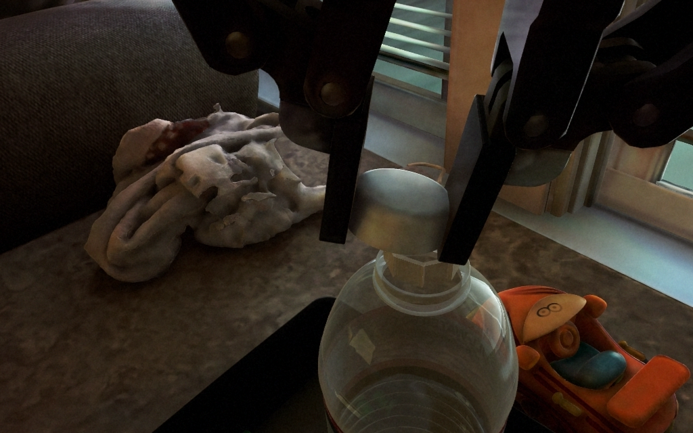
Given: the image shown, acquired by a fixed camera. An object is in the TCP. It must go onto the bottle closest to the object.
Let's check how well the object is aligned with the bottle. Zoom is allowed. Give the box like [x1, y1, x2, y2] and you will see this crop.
[330, 180, 530, 380]
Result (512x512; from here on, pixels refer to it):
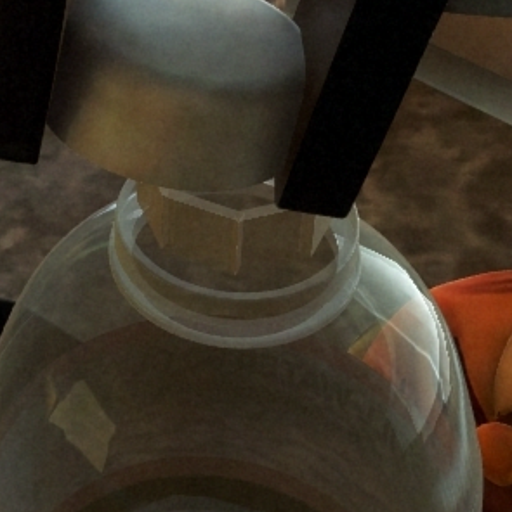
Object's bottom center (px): (166, 117)
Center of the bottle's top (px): (240, 150)
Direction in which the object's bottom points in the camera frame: [-0.15, 0.85, 0.50]
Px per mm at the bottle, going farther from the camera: 6.1
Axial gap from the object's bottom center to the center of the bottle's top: 5.9 mm
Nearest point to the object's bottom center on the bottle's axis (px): (242, 107)
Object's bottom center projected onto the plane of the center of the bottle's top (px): (165, 160)
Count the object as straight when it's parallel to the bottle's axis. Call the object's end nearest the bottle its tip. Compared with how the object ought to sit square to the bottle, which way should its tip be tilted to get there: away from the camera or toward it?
Away from the camera
